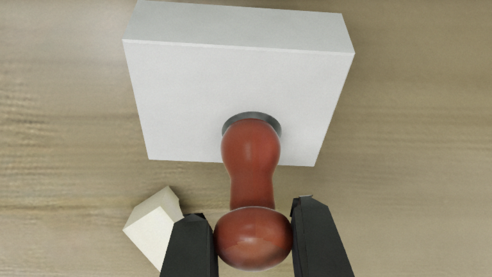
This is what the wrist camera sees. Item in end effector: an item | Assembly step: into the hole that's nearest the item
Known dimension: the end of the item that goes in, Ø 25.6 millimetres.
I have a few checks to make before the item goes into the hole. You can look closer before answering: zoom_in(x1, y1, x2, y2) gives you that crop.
zoom_in(140, 27, 390, 277)
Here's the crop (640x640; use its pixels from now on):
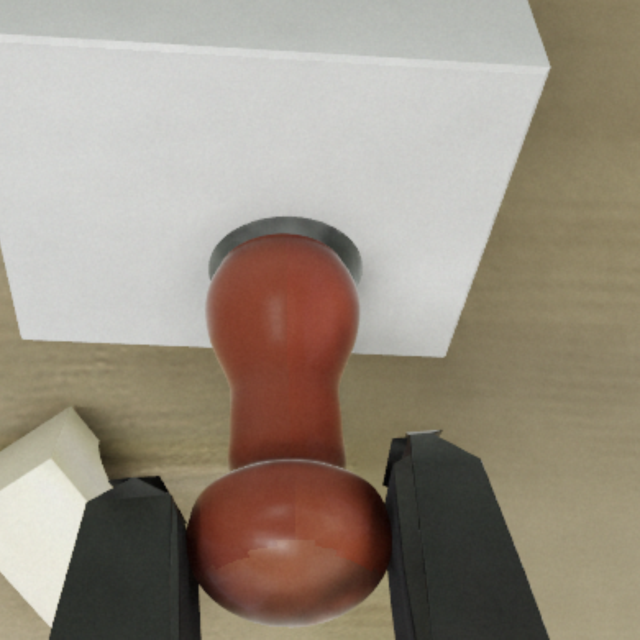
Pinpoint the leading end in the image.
(281, 275)
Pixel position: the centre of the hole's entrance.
(285, 271)
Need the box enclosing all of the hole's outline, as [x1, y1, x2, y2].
[208, 216, 362, 319]
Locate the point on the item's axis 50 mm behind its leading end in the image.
(289, 556)
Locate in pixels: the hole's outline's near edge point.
(284, 216)
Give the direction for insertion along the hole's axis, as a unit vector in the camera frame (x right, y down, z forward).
[0.00, -0.75, 0.66]
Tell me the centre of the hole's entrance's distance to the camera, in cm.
15.5 cm
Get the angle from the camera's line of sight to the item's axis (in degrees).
49.4 deg
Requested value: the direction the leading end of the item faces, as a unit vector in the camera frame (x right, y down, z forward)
[-0.01, -0.77, 0.64]
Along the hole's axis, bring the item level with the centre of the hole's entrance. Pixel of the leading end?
(281, 269)
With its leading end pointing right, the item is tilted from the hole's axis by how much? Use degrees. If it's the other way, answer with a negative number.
-0.7
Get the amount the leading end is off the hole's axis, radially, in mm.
0.9 mm
